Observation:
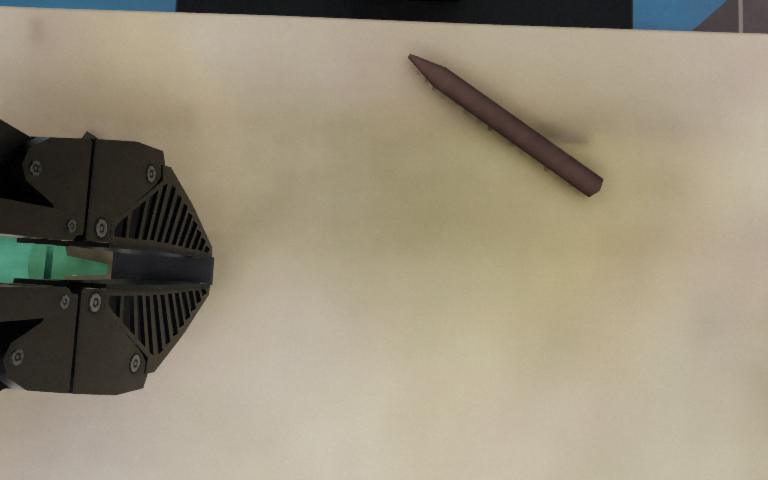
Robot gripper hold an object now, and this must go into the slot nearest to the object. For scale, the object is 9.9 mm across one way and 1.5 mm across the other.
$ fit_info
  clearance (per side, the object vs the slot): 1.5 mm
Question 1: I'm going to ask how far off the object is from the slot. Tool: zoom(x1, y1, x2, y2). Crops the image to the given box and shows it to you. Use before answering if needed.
zoom(10, 150, 240, 380)
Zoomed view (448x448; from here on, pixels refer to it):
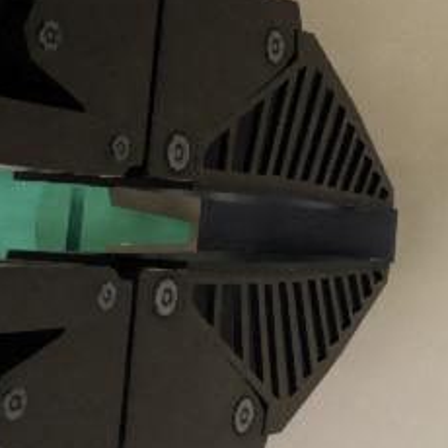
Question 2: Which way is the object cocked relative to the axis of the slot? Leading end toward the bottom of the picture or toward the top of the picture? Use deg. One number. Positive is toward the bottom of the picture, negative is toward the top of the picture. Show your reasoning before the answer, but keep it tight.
Leading end at (200,224)
30 mm back along its center line: (353,233)
If it were straight, that would be at (360,232)
The difference has a component of 1.1 px toward the bottom of the picture
At about 5.41 px/mm, that's 1.1 / 5.41 = 0.2 mm
Its tail end leans asin(0.2 / 30) = 0° that way
So: 0
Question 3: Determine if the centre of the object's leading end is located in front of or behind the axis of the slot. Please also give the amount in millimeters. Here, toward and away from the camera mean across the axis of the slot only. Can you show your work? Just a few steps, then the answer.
Leading end at (200,224), slot at (75,221)
Gap along the axis ≈ 23.7 mm
Pushed straight in, it lands at (74,218)
Its miss has a component of 1.4 px toward the viewer
Scale that way ≈ 3.11 px/mm
Offset = 1.4 / 3.11 = 0.5 mm
So: 0.5 mm in front
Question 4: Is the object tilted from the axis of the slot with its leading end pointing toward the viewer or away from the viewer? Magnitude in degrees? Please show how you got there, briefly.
If it were straight, the object would be seen about 65° from end-on
It's seen about 59° from end-on
Its tail end leans 65 - 59 = 6° toward the viewer, so its leading end points away from the viewer
So: 6 deg away
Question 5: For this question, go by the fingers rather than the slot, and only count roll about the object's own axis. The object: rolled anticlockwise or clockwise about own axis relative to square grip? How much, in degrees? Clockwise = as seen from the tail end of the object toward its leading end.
1 deg anticlockwise
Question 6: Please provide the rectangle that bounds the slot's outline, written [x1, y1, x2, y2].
[64, 186, 85, 256]
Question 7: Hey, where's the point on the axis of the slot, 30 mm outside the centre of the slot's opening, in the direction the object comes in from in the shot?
(234,230)
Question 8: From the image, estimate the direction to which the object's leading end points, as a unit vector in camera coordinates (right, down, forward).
[-0.99, -0.05, 0.11]
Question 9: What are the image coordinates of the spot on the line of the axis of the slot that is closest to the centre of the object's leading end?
(201,228)
